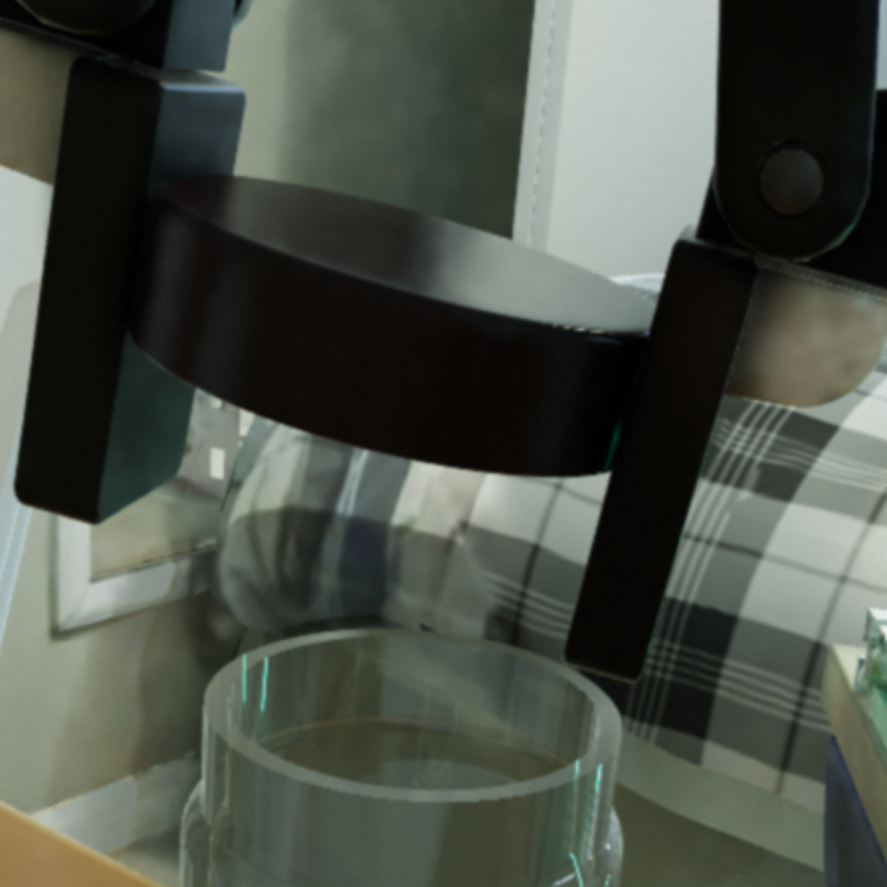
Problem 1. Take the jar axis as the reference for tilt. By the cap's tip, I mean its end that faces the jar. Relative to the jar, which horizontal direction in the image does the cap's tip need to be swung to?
Right
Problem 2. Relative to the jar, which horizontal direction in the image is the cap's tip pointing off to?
Left
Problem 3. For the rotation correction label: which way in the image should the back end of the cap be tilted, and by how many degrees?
Left, 7.9°
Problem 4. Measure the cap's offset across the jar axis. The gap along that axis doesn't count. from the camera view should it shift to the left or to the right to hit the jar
to the right
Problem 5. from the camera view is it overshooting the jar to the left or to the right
to the left
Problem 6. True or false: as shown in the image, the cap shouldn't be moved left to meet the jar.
True
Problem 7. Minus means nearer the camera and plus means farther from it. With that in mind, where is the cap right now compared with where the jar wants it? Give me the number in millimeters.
+3 mm
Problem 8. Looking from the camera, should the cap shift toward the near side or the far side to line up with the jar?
Near side
